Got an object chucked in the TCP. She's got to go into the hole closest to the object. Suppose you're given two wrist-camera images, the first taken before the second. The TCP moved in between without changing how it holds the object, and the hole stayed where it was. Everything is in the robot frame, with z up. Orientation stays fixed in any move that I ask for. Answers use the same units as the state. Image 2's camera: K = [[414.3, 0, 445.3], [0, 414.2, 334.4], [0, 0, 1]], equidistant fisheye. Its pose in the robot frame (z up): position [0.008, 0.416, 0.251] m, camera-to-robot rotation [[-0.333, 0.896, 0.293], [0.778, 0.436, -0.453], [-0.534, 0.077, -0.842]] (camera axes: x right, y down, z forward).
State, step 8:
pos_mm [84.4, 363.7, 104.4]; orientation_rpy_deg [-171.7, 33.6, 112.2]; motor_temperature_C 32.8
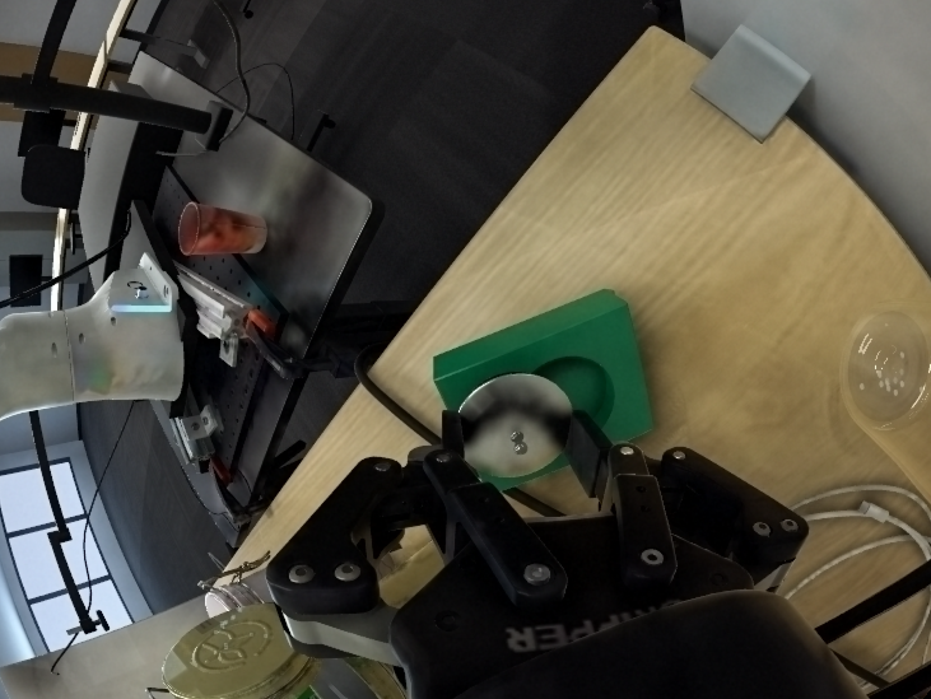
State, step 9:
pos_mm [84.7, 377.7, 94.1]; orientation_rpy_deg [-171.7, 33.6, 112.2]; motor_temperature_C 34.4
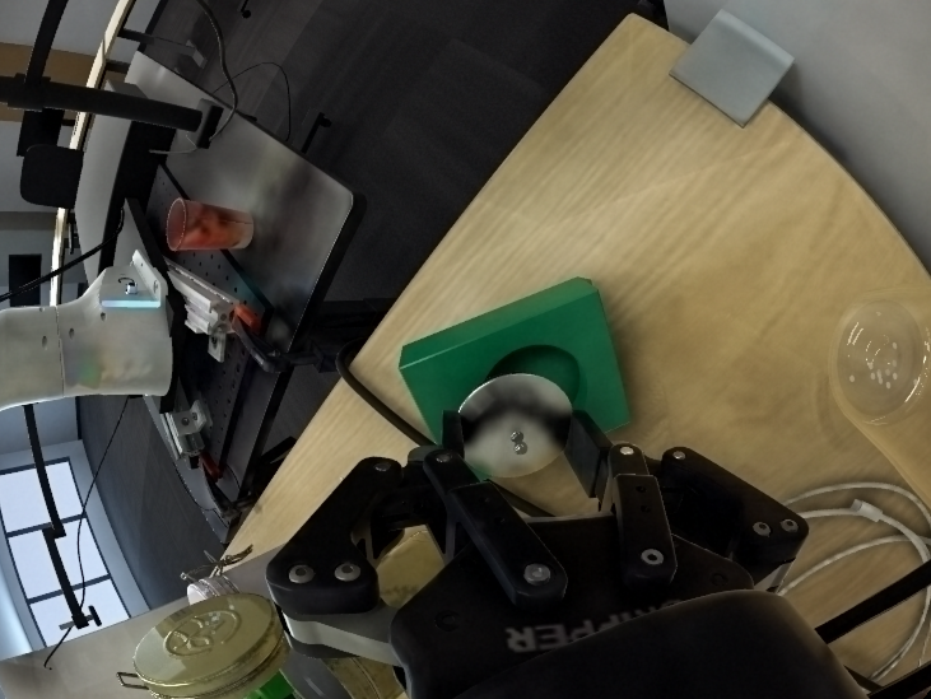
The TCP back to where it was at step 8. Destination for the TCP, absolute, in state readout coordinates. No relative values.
[84.4, 363.7, 104.4]
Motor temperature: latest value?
34.4 C
